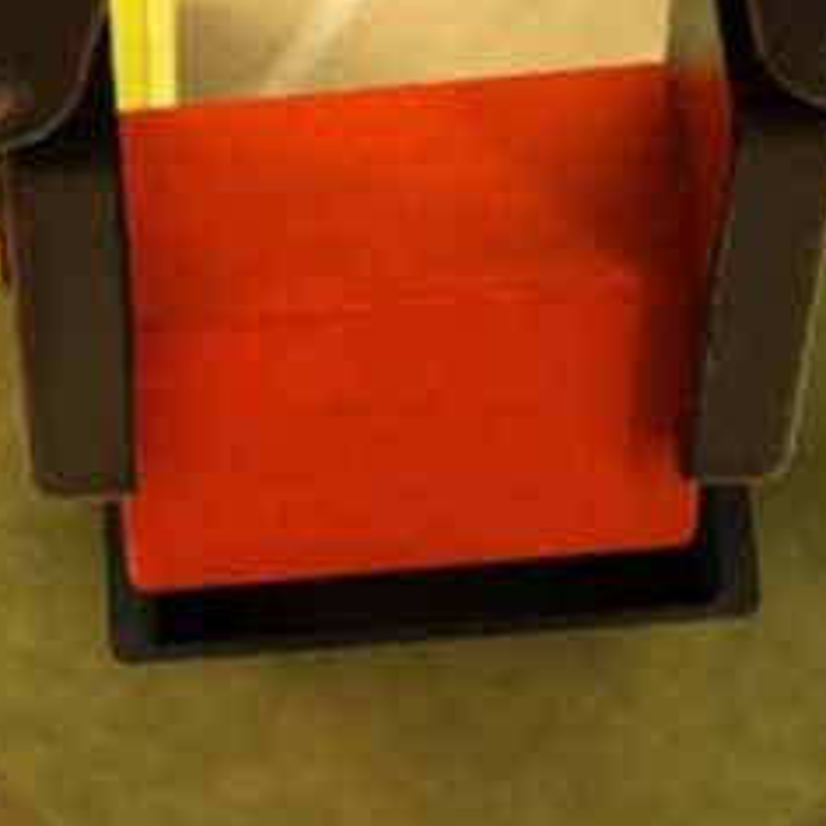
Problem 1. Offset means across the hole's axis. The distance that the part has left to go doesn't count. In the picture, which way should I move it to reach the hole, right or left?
right

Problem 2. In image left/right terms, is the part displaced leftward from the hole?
Yes

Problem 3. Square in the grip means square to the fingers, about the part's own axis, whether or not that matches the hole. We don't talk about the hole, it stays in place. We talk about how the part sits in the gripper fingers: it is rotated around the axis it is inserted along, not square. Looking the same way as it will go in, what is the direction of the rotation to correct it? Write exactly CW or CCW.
CW

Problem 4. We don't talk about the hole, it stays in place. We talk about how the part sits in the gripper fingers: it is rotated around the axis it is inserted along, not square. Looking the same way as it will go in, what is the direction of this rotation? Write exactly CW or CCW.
CCW

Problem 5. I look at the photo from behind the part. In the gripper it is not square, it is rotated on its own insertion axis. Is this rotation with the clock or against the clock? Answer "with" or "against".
against

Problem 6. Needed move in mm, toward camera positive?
-2 mm

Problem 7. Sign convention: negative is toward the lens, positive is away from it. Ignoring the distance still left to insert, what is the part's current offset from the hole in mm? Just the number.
-2
